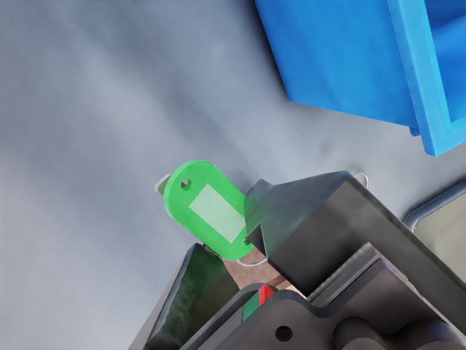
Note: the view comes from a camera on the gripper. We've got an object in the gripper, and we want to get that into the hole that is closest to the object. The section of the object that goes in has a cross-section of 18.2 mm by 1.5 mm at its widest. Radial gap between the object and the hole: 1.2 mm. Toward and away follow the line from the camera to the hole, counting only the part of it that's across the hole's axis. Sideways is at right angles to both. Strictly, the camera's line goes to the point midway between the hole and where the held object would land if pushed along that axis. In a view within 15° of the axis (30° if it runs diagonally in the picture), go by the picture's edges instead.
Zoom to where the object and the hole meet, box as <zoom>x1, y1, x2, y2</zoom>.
<zoom>140, 140, 350, 350</zoom>
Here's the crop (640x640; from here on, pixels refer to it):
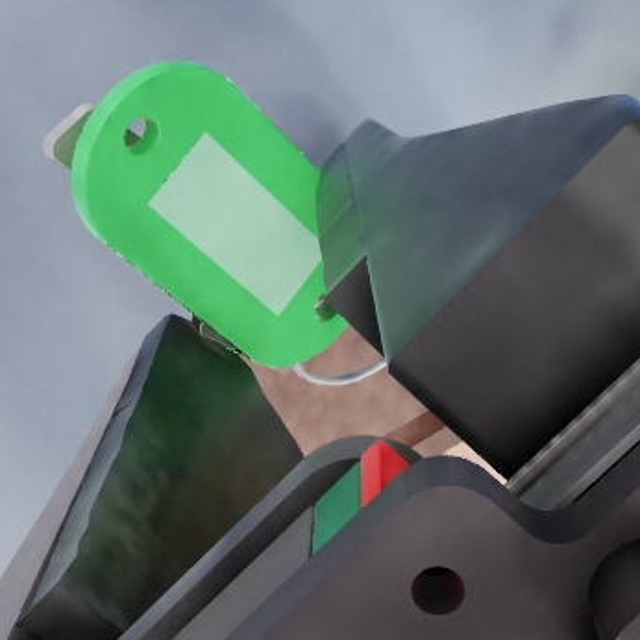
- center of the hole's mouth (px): (382, 451)
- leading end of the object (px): (390, 361)
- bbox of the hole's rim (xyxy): [320, 406, 446, 493]
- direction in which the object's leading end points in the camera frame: [0.54, 0.54, 0.65]
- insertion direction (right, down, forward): [0.52, 0.55, 0.65]
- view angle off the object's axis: 39°
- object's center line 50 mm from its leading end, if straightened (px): (170, 161)
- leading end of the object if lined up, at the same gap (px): (331, 409)
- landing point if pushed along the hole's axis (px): (438, 405)
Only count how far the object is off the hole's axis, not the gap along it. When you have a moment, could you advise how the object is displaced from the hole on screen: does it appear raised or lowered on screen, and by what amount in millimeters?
Raised, 9.7 mm
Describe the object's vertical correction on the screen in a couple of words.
Move it down
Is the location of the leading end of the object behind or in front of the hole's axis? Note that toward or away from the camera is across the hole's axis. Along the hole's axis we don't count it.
in front
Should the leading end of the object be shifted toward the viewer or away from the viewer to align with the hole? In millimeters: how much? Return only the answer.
away, 2.5 mm
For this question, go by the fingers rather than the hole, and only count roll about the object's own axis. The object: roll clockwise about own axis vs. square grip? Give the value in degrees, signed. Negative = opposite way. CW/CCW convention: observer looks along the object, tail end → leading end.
0
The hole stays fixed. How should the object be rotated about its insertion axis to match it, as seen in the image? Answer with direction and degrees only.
clockwise 10 degrees
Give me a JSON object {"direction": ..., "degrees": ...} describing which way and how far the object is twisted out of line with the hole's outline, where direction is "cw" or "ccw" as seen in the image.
{"direction": "ccw", "degrees": 10}
